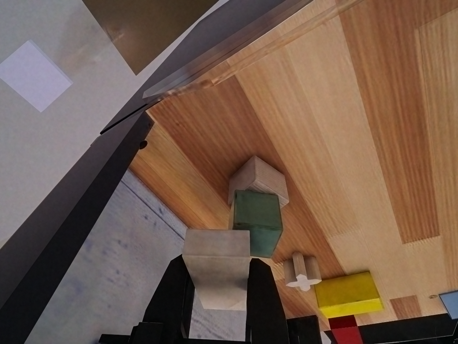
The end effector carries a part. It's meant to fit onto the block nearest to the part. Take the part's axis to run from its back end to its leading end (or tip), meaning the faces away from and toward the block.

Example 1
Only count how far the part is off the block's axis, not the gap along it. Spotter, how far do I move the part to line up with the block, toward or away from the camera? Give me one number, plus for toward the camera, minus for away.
+11.9 mm
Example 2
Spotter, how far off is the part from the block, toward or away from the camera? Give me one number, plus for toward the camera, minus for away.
-11.9 mm
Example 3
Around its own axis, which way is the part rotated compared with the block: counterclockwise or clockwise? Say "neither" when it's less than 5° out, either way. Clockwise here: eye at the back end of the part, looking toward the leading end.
Counterclockwise
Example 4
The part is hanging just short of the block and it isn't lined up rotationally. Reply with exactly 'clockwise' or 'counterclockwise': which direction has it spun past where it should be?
counterclockwise
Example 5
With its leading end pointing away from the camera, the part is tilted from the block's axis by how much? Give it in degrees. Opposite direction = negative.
-10
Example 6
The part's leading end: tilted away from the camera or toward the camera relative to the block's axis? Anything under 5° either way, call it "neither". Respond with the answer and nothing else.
Toward
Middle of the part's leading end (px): [222, 265]
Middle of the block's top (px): [253, 242]
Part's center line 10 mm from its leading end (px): [221, 283]
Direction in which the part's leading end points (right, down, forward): [0.05, -0.75, 0.66]
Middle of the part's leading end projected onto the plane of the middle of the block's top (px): [223, 253]
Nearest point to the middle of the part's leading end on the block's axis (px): [254, 255]
